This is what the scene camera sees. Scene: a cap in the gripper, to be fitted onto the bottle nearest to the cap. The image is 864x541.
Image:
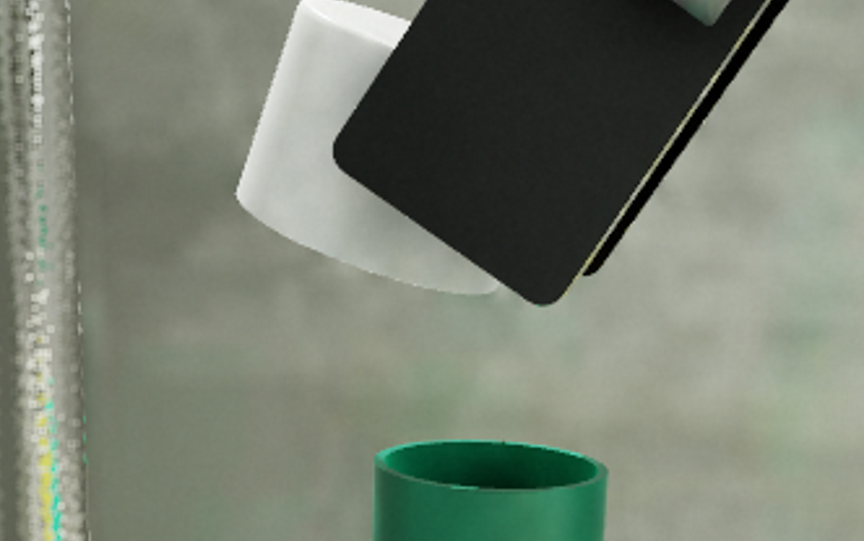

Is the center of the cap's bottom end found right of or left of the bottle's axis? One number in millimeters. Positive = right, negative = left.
-11.1

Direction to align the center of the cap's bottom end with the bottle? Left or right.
right

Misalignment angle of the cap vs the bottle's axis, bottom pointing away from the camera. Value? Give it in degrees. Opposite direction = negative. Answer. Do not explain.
5

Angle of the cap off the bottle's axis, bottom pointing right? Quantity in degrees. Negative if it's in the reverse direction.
-16

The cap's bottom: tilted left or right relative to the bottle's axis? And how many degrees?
left, 16 degrees

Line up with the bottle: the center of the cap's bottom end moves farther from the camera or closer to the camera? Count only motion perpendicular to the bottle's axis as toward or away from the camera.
closer

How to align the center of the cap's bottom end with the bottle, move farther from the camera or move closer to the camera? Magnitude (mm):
closer, 8.9 mm

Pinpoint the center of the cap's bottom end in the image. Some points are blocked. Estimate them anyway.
[369, 241]

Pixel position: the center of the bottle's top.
[492, 464]

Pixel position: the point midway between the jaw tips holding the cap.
[464, 210]

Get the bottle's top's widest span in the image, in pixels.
235 px

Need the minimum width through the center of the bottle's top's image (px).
51 px

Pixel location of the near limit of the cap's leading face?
[361, 269]

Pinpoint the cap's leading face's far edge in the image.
[377, 215]

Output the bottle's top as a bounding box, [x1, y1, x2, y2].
[373, 439, 608, 491]

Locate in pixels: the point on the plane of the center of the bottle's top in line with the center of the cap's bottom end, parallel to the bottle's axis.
[364, 436]
